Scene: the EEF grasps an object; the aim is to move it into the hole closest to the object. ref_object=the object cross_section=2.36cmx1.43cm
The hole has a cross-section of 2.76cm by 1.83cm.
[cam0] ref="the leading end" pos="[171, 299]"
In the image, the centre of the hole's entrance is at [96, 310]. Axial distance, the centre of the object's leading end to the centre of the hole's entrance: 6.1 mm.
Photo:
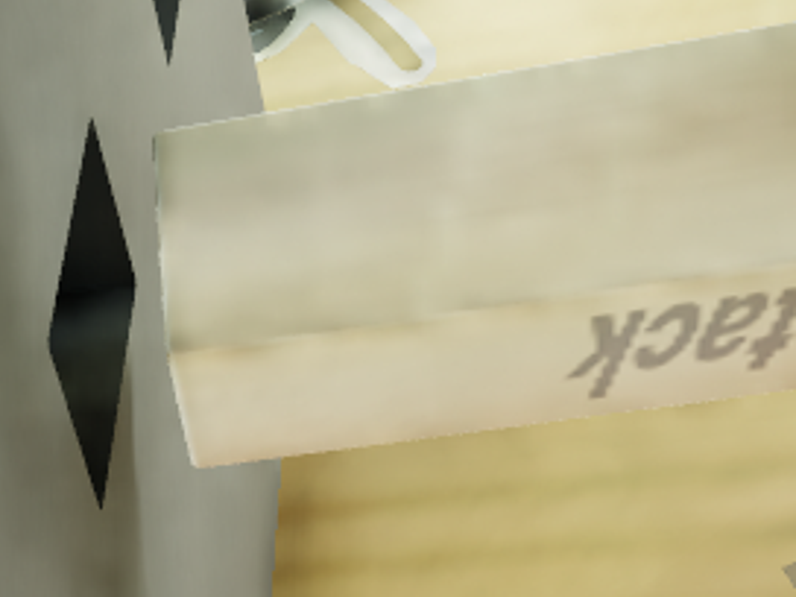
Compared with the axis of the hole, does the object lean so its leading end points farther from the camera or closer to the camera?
Closer
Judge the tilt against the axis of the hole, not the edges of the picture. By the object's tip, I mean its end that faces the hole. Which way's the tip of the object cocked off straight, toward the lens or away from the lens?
Toward
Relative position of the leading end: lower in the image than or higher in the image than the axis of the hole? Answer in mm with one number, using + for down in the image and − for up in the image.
0
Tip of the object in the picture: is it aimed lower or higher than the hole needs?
lower
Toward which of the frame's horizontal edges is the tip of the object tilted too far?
Toward the bottom edge
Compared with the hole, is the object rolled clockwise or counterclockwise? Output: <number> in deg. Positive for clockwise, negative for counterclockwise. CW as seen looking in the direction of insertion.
-7
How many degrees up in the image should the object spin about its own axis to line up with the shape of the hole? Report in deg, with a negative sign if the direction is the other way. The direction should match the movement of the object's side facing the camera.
7
